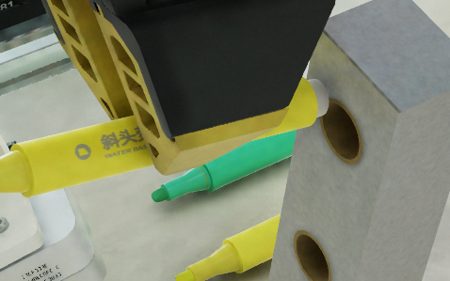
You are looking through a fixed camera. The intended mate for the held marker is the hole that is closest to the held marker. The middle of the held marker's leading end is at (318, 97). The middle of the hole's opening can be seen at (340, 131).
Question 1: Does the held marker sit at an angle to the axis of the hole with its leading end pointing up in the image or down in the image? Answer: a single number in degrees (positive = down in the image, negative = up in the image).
8
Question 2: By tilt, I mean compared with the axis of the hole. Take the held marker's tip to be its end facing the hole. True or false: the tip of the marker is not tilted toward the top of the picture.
True
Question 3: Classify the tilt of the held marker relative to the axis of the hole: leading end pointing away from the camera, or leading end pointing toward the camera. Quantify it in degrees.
Away, 4°
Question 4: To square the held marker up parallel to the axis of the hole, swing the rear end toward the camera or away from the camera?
Away
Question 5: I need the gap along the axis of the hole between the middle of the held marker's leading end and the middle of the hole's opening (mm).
2 mm
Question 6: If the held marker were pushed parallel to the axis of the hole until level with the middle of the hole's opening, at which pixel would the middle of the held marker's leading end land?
(324, 94)
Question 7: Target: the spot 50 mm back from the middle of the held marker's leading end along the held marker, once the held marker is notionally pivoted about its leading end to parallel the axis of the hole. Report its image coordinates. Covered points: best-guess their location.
(177, 157)
